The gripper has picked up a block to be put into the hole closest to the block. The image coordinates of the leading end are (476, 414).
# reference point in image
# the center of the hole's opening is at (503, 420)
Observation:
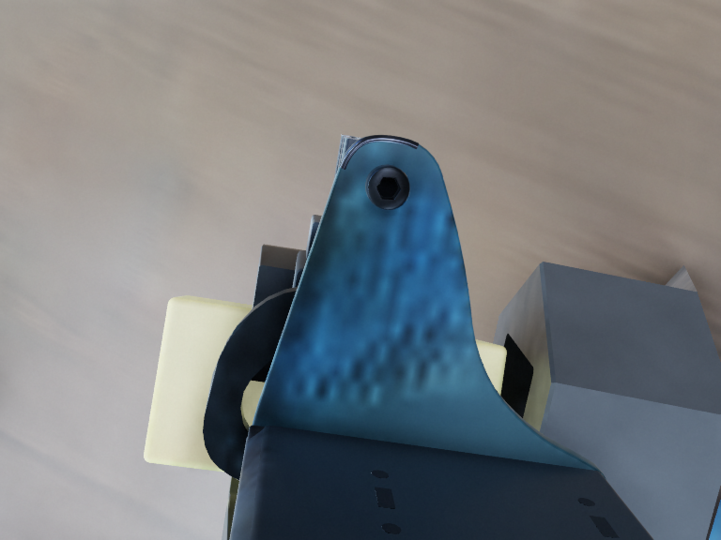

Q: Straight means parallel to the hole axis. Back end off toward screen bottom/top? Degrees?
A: Toward screen bottom, 3°

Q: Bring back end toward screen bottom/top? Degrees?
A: Toward screen top, 3°
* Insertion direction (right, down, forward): [0.98, 0.19, 0.02]
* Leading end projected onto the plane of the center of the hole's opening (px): (502, 419)
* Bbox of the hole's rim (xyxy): [477, 331, 534, 523]

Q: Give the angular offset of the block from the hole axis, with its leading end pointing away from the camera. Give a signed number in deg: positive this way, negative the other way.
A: 5

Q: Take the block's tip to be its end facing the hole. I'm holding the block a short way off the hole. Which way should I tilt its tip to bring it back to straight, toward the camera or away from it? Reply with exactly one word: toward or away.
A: toward

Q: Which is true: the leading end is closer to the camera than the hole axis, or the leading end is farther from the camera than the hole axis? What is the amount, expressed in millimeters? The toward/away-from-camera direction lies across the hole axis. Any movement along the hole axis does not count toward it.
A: Farther, 0.3 mm
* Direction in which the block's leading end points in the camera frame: [0.98, 0.15, 0.12]
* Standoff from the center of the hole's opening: 5.3 mm

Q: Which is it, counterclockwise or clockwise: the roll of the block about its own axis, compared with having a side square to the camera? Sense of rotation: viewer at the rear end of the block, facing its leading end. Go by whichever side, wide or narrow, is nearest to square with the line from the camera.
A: Clockwise

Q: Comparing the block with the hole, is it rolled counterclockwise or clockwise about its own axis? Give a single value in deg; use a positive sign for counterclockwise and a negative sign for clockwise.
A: 11
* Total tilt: 6 degrees
